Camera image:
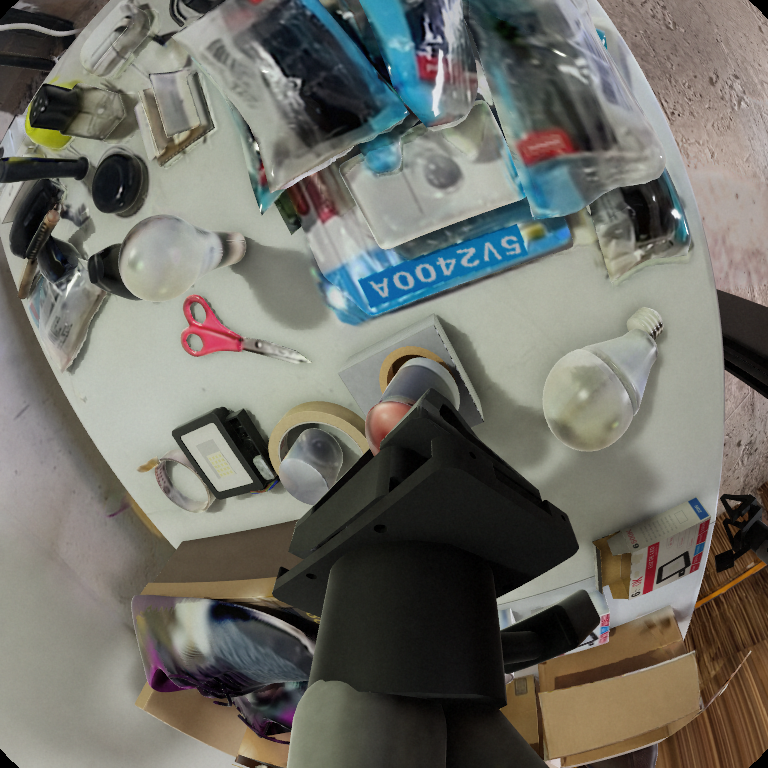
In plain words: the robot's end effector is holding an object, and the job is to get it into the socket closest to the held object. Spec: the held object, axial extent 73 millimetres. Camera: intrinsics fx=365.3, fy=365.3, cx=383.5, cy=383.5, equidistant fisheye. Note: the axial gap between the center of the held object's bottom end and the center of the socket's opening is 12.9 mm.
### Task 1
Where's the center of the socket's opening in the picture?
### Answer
(418, 388)
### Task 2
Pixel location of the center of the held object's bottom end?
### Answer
(427, 392)
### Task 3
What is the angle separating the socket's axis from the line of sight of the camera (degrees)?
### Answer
24°
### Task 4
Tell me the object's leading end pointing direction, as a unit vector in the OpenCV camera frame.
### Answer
[0.29, -0.34, 0.90]
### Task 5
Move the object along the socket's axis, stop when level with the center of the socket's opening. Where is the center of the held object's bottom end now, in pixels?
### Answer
(428, 384)
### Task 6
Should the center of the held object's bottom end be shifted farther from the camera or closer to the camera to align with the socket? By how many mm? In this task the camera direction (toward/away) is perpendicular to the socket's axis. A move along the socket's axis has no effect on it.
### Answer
Farther, 3.4 mm
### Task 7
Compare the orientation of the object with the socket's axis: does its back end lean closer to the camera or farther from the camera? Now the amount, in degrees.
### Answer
Closer, 3°
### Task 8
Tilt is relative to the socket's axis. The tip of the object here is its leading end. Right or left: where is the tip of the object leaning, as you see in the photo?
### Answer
right
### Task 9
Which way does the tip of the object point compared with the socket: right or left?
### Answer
Right
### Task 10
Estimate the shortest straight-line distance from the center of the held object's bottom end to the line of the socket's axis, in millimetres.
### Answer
7.1 mm
